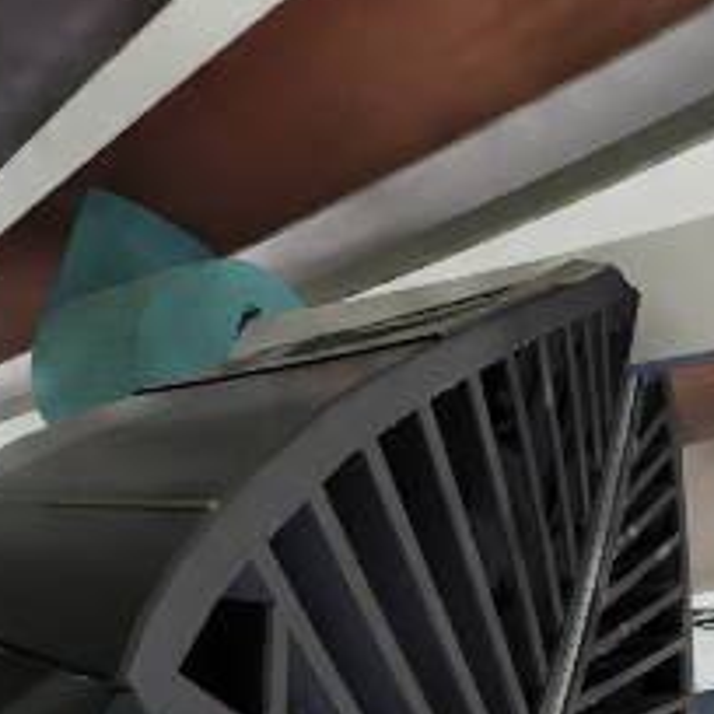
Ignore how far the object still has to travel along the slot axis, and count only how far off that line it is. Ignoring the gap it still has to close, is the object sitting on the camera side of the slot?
Yes
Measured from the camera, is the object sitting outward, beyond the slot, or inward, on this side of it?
Inward
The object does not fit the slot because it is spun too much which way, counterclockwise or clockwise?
clockwise
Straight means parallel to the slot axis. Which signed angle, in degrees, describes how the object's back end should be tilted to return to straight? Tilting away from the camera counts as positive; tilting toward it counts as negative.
-8°
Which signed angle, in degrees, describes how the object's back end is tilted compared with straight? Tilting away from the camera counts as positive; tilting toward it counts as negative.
+8°
